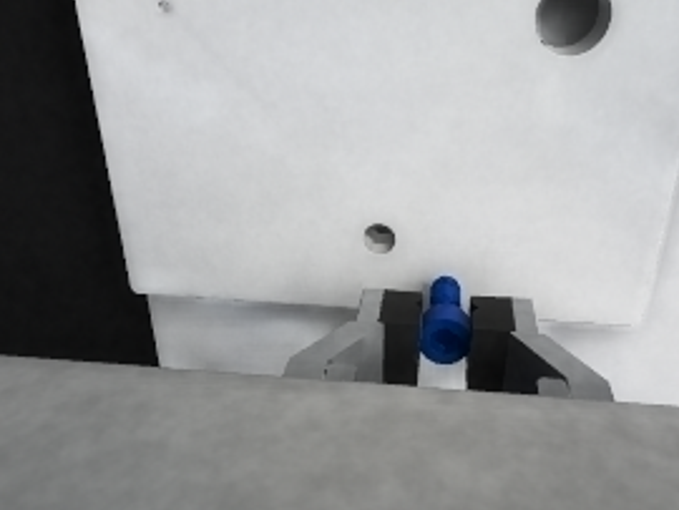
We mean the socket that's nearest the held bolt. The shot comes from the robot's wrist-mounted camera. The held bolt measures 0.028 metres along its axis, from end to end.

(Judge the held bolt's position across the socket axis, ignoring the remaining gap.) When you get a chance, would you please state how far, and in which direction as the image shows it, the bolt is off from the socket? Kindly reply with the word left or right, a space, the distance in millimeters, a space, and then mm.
right 20.1 mm
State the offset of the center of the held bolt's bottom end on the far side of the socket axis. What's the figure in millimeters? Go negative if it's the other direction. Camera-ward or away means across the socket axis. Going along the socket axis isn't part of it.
9.3
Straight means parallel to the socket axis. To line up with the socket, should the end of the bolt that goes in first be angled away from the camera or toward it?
toward
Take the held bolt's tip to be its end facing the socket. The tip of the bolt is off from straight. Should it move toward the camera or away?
toward
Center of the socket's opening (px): (378, 239)
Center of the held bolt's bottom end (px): (445, 289)
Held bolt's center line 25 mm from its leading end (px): (444, 335)
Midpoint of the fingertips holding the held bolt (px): (445, 314)
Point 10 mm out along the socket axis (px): (374, 255)
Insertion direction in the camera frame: [0.10, -0.46, 0.88]
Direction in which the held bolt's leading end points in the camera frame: [0.10, -0.41, 0.91]
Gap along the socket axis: 6.0 mm
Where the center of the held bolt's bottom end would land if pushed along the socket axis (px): (446, 279)
